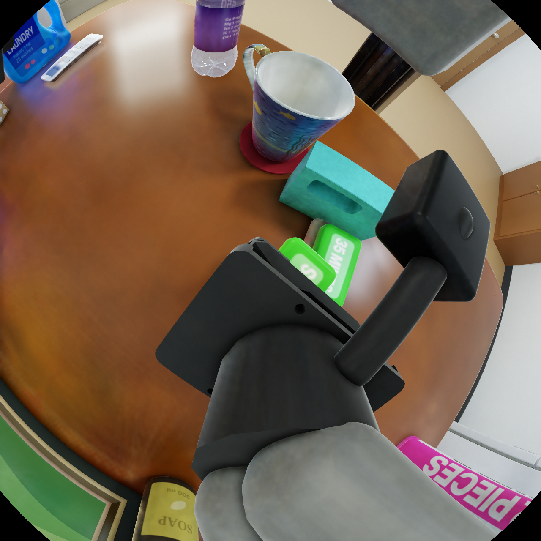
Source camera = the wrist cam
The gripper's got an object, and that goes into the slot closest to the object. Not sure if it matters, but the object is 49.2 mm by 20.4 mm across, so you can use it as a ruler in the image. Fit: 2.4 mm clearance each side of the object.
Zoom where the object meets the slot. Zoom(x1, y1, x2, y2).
zoom(270, 140, 430, 300)
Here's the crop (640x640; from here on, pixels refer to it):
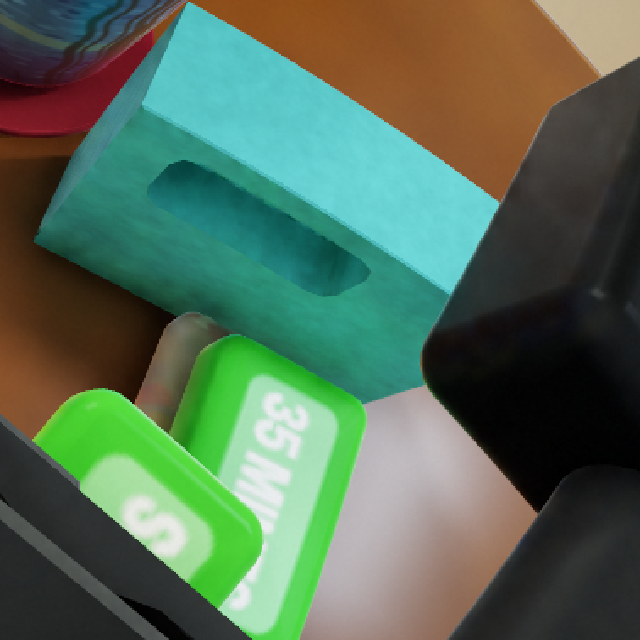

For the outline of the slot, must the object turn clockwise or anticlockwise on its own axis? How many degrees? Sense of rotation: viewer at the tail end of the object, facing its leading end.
2 degrees clockwise

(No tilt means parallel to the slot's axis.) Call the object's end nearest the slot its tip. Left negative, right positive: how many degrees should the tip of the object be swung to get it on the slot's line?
-18°

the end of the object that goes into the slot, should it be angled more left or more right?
left

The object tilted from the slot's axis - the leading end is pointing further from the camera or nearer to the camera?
nearer

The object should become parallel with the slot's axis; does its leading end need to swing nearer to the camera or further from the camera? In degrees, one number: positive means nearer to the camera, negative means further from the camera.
-7

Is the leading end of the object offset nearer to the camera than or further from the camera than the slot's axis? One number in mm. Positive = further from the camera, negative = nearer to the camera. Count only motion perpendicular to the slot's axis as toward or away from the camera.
-11

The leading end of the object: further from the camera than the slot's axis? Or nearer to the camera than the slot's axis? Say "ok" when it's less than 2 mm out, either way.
nearer

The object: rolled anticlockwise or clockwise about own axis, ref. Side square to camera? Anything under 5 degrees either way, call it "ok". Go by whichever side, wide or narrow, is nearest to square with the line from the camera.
clockwise

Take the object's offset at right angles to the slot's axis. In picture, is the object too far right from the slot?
Yes

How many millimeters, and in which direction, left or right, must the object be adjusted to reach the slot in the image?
1 mm, left
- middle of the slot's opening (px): (259, 232)
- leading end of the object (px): (183, 454)
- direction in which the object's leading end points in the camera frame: [0.64, -0.77, -0.01]
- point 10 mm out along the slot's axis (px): (246, 267)
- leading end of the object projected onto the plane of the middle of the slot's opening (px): (271, 210)
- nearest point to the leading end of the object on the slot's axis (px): (173, 466)
